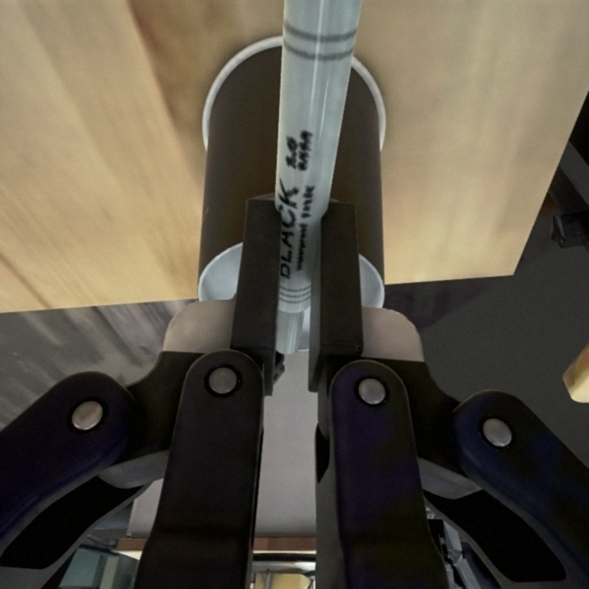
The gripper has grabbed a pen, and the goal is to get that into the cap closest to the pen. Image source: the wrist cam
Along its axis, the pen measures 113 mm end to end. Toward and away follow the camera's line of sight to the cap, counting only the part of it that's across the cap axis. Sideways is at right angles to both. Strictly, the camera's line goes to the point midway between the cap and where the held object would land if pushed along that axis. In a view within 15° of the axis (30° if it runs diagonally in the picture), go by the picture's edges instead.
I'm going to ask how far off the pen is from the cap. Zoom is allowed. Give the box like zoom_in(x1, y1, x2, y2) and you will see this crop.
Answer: zoom_in(230, 270, 370, 410)
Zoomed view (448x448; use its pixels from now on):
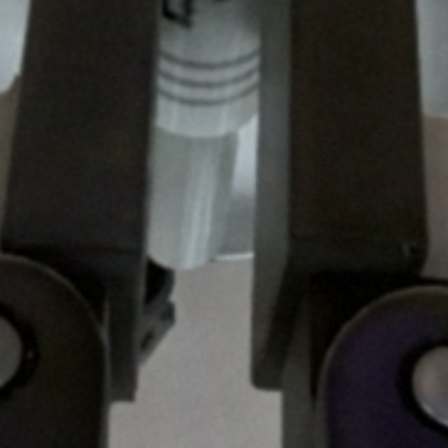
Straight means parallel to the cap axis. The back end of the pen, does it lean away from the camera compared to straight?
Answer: No
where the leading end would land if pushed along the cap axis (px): (143, 284)
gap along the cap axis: 11 mm
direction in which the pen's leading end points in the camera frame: [-0.07, 0.59, 0.80]
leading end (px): (181, 231)
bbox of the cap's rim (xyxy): [77, 226, 165, 308]
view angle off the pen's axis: 29.9°
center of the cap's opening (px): (122, 266)
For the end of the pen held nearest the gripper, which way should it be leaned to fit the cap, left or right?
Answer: right
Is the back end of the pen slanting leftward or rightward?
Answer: It slants leftward.
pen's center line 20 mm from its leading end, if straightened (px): (259, 121)
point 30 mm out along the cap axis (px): (227, 108)
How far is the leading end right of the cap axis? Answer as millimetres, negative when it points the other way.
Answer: +3
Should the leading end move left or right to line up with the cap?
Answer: left
